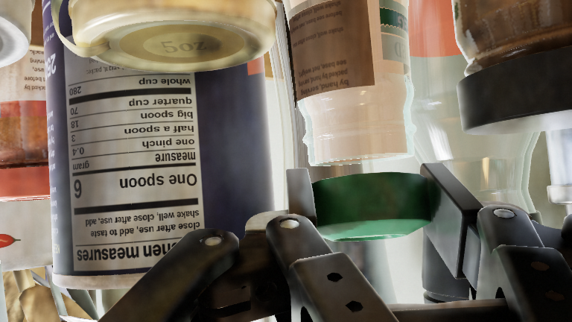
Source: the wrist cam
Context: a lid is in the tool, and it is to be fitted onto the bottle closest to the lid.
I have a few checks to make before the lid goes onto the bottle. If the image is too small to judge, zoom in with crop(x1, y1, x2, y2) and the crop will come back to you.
crop(260, 100, 460, 300)
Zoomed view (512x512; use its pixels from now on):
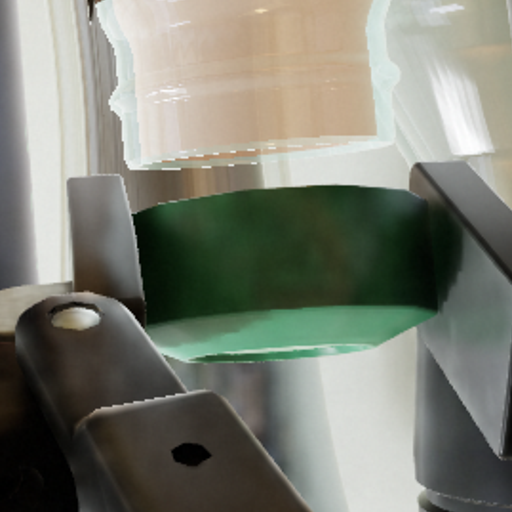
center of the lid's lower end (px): (265, 218)
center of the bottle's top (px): (258, 157)
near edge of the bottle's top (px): (257, 149)
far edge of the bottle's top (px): (259, 163)
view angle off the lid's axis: 80°
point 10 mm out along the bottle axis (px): (265, 234)
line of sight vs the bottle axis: 87°
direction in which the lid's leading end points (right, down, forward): [-0.06, -0.97, 0.23]
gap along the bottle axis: 7.9 mm
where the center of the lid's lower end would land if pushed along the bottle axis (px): (259, 157)
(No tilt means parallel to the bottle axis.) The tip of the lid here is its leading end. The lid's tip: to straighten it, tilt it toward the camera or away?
Toward, by 10°.
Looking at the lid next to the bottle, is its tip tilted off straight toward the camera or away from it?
Its tip is tilted off away from the camera.
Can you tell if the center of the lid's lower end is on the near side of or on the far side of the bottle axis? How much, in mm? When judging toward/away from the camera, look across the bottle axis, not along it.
Hard to tell from this view: somewhere between 15.0 mm to the near side and 4.0 mm to the far side. I'd look again from closer, or from another side.
